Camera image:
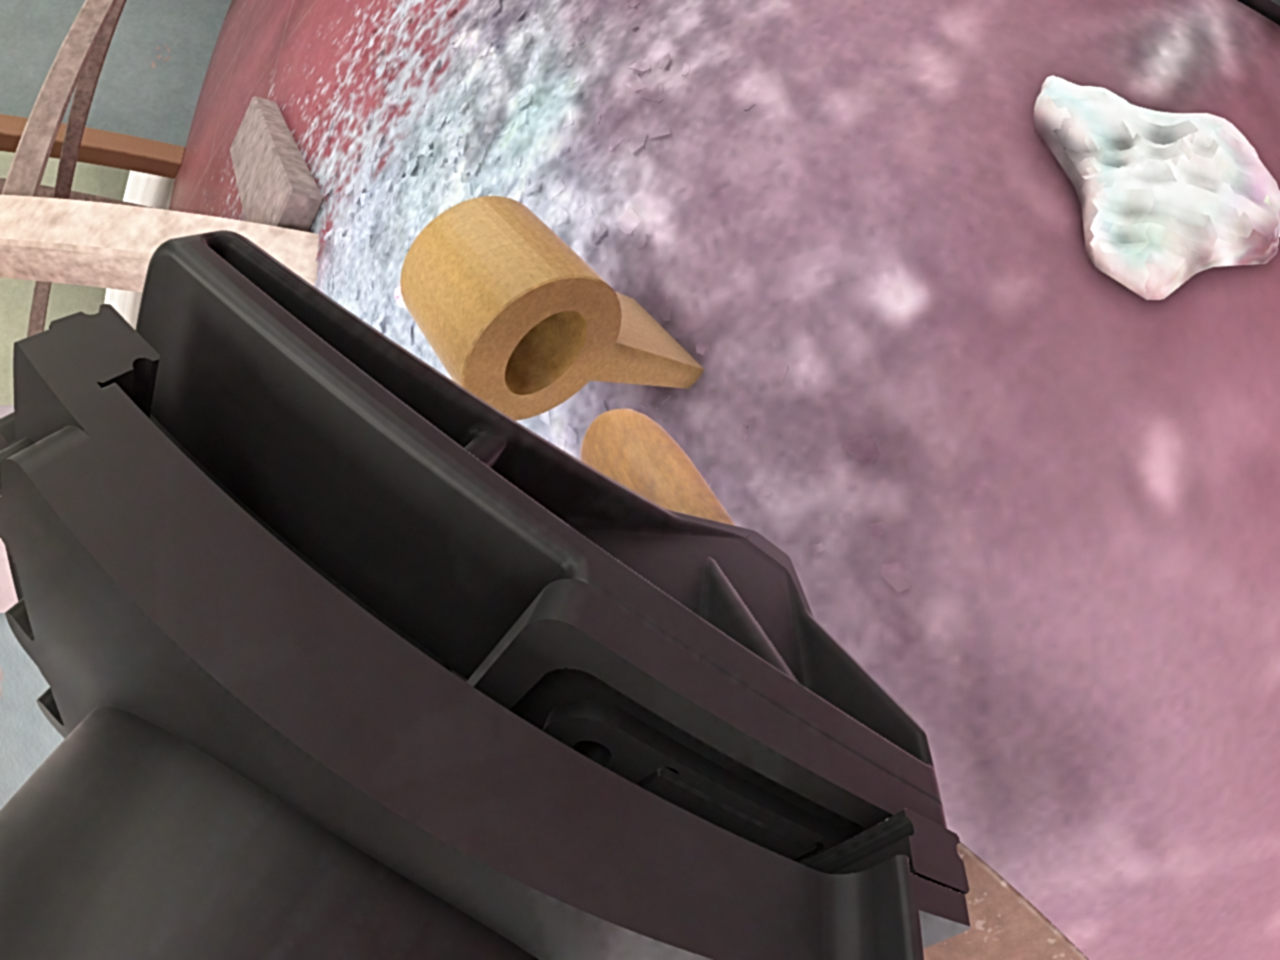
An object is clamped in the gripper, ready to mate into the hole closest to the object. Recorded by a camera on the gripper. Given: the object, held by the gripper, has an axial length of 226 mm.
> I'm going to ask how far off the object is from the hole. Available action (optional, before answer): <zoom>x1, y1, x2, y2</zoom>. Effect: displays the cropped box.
<zoom>460, 260, 750, 550</zoom>
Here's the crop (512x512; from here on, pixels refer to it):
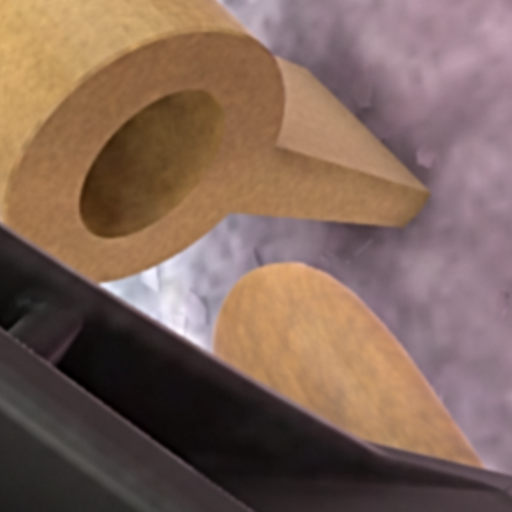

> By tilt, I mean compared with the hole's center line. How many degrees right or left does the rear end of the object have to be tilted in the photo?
6° right.

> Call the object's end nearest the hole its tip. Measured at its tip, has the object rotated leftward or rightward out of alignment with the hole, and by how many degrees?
Rightward, 6°

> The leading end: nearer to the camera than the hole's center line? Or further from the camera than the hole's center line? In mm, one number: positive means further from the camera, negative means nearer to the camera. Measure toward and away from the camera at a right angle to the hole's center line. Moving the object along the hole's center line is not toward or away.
3.5

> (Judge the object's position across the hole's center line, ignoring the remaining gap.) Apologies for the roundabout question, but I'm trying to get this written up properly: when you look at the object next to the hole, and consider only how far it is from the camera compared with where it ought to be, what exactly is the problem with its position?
It's too far from the camera

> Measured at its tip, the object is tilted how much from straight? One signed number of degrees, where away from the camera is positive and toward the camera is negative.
+11°

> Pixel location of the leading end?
(250, 285)

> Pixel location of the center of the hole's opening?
(153, 166)

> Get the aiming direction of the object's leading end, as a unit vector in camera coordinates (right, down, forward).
[-0.44, -0.72, 0.54]

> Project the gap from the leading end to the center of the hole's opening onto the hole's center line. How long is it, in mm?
27.3 mm

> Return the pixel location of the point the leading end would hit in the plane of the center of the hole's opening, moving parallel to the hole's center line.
(160, 176)

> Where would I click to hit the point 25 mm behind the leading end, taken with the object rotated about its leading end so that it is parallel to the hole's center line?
(345, 402)

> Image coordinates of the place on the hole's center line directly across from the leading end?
(243, 276)
